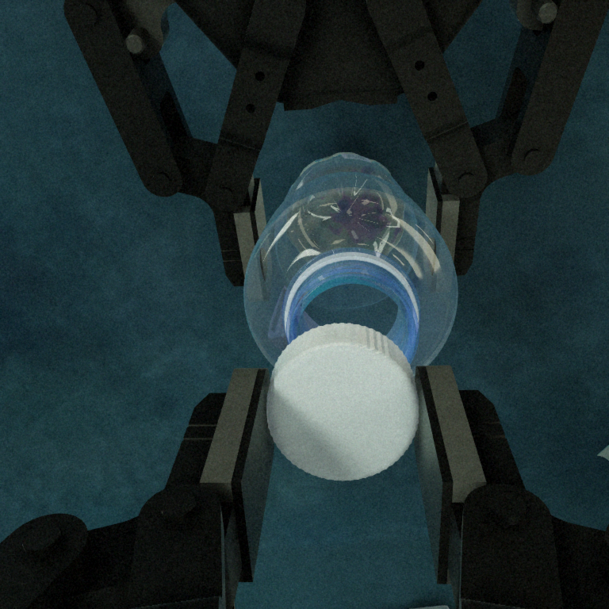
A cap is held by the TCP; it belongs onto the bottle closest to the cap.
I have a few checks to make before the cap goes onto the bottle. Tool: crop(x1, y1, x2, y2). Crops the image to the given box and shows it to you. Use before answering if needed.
crop(120, 110, 500, 490)
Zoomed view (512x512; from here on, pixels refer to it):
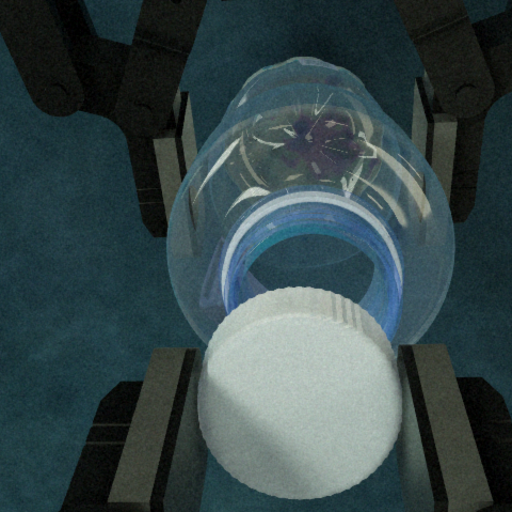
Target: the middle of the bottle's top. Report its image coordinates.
[312, 307]
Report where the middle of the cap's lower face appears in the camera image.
[299, 378]
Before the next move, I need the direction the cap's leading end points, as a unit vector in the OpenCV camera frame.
[0.05, -0.30, 0.95]
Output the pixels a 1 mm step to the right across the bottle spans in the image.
6.2
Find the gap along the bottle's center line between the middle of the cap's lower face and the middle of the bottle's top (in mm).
2
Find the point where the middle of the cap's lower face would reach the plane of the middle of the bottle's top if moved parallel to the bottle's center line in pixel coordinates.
[299, 372]
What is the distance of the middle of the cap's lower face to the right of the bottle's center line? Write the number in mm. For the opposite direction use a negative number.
-3
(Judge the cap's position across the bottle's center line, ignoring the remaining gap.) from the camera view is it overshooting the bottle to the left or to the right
to the left
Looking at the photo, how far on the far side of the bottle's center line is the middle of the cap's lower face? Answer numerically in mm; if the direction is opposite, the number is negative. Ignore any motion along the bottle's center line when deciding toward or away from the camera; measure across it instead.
+11
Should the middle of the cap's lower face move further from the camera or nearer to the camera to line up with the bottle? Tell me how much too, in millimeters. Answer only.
11 mm nearer
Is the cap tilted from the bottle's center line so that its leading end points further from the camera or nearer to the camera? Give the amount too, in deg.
1° nearer
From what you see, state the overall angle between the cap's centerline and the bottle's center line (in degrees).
1
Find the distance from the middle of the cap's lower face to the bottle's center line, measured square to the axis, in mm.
12
